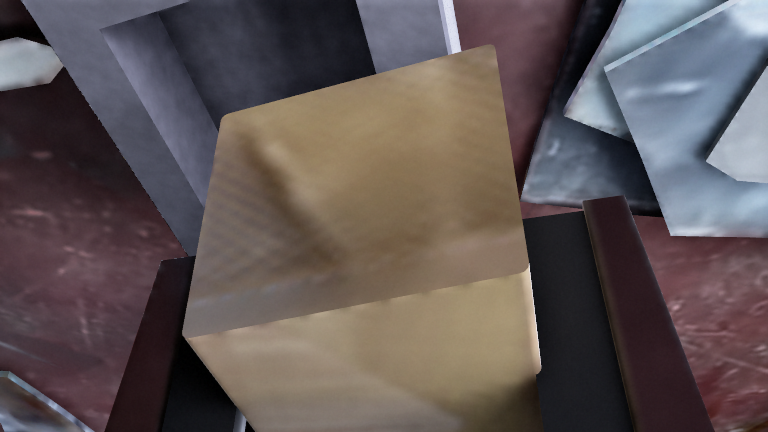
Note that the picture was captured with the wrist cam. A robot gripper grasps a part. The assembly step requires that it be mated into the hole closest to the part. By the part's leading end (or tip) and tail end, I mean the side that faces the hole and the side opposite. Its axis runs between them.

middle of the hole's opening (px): (282, 146)
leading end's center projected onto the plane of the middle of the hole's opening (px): (396, 143)
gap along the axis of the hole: 15.8 mm
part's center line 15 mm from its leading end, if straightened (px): (401, 329)
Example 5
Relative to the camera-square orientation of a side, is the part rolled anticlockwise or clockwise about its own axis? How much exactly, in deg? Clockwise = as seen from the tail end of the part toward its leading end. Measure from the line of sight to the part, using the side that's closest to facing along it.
anticlockwise, 10°
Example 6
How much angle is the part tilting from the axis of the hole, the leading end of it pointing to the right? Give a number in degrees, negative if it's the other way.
0
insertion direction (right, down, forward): [-0.01, -0.76, 0.65]
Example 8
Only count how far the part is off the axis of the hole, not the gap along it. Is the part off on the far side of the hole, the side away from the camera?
No
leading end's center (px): (398, 229)
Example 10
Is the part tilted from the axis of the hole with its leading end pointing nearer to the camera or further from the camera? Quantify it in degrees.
0°
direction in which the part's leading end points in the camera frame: [-0.01, -0.76, 0.65]
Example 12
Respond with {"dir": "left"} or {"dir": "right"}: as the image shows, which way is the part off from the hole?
{"dir": "right"}
